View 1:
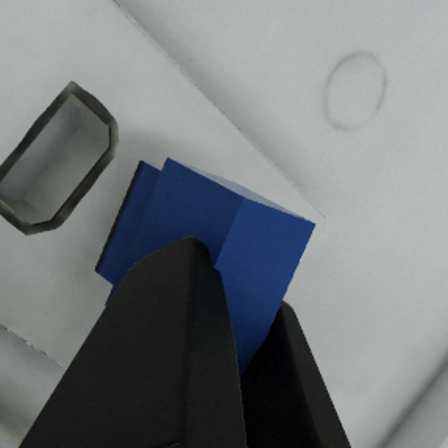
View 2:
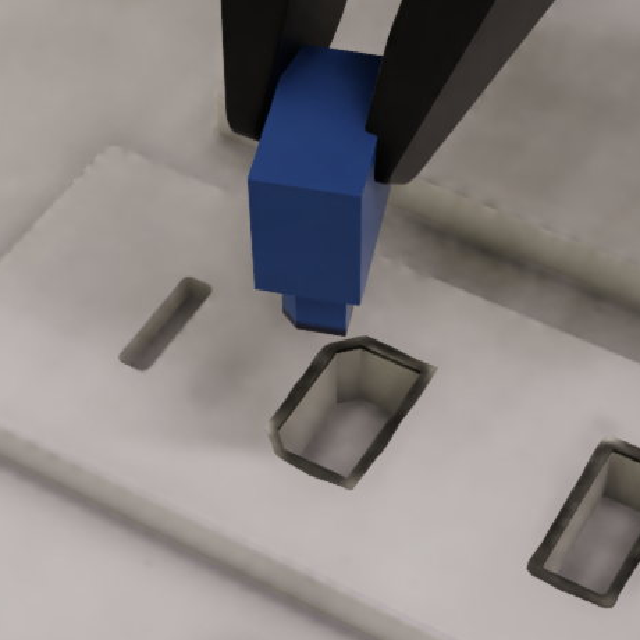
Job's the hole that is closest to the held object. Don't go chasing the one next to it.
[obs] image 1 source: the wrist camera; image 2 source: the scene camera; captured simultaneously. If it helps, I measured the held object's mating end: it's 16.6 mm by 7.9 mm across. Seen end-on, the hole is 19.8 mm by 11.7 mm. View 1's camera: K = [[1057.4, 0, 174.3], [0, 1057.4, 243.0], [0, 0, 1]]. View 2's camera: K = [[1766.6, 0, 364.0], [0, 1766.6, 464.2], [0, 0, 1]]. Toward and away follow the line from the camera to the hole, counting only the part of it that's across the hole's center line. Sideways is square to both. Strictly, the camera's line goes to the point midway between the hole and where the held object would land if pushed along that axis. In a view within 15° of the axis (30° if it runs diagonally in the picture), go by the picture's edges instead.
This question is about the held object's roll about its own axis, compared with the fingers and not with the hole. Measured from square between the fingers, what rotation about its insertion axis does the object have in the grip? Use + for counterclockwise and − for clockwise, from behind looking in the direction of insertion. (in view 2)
14°
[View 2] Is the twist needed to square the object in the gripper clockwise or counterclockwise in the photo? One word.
clockwise
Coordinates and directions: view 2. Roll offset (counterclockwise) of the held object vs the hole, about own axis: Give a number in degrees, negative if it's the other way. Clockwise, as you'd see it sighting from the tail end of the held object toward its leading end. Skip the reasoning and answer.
18
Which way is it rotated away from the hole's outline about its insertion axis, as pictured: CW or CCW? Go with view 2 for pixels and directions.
CCW
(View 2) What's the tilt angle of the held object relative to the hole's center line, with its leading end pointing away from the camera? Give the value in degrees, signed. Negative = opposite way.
2
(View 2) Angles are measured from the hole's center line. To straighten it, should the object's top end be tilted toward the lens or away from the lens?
Away from the lens, 2 degrees.
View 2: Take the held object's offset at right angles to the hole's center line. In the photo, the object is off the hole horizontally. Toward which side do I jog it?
The right side
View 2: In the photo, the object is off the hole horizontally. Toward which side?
The left side
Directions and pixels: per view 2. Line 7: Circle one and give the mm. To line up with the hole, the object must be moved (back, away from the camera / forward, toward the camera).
Forward, toward the camera, 1 mm
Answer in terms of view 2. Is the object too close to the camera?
No.
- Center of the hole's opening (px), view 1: (57, 164)
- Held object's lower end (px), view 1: (139, 222)
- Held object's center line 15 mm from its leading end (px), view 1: (196, 259)
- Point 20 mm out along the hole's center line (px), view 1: (117, 207)
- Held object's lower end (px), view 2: (327, 277)
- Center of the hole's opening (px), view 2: (346, 406)
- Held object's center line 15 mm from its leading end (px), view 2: (326, 189)
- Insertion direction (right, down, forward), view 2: [0.00, 0.59, 0.81]
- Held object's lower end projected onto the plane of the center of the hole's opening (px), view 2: (329, 399)
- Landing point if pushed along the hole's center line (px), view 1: (68, 172)
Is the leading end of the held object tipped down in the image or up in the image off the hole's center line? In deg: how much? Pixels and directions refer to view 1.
1° down
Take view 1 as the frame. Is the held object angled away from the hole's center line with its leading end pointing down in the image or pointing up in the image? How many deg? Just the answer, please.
1° down
